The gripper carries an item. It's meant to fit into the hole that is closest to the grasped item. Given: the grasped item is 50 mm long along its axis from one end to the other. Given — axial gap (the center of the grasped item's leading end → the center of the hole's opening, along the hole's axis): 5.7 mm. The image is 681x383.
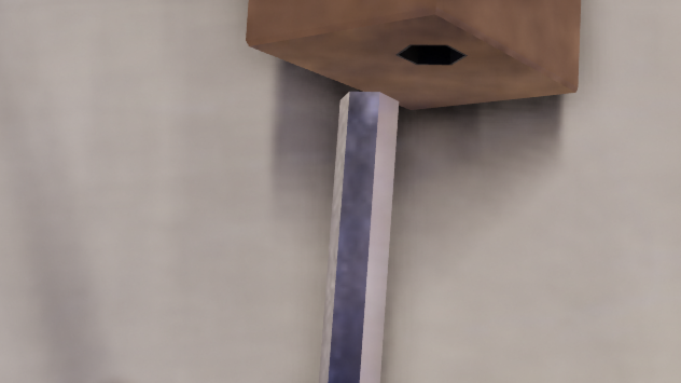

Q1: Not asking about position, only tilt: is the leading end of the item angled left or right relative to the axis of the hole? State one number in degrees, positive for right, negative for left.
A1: 1
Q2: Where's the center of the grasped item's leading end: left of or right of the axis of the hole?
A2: left
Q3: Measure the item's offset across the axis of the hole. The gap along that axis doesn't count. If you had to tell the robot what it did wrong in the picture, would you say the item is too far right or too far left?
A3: I'd say it's too far left.
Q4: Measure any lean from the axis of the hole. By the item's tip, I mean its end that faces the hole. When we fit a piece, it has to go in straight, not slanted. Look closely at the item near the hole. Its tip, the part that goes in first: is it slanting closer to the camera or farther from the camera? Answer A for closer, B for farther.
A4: B
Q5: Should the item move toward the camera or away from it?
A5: away
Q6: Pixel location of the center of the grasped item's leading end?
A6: (369, 100)
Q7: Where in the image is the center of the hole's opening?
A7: (431, 55)
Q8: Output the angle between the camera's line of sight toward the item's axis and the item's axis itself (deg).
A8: 73
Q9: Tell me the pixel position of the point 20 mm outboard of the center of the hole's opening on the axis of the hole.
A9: (420, 260)
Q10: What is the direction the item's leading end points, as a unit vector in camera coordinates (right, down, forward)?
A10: [0.07, -0.99, 0.16]
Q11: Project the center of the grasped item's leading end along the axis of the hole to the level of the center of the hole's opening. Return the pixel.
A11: (372, 41)
